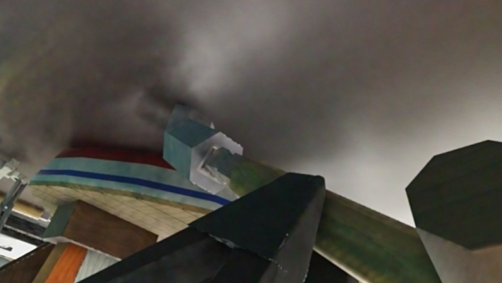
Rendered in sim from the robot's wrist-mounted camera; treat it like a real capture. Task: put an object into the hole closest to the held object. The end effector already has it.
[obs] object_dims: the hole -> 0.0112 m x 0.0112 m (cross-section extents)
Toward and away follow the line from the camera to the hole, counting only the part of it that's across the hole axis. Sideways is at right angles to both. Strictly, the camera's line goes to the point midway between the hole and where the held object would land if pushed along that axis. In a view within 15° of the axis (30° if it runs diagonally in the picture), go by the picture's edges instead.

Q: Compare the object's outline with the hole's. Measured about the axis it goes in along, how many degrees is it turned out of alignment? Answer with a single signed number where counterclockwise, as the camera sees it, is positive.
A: -18 degrees
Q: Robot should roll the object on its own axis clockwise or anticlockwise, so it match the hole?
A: anticlockwise
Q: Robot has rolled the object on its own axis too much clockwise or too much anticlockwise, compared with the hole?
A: clockwise
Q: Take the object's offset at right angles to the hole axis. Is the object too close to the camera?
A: Yes.
